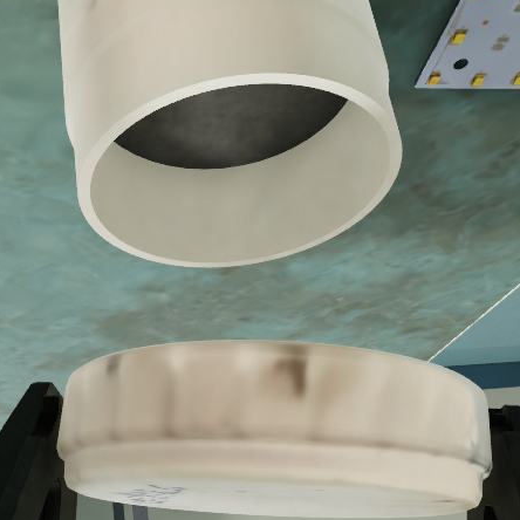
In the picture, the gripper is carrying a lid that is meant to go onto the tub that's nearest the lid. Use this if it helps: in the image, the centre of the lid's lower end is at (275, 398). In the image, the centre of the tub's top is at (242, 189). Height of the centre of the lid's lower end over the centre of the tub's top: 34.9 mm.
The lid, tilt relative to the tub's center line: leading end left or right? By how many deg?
11.8 degrees right
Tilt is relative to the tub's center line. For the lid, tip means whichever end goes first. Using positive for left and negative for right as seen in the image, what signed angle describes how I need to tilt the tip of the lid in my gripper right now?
11.8°
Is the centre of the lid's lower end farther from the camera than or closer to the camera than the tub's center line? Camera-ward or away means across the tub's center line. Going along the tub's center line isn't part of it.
farther
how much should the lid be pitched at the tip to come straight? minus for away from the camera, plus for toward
-3.8°
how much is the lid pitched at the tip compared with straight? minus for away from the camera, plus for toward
+3.8°
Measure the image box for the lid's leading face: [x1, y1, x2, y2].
[68, 337, 485, 434]
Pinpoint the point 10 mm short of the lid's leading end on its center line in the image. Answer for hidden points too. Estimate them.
(272, 463)
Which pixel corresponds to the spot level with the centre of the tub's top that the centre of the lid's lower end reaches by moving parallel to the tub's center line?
(242, 206)
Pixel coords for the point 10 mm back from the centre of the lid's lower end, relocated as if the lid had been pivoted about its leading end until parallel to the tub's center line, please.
(286, 462)
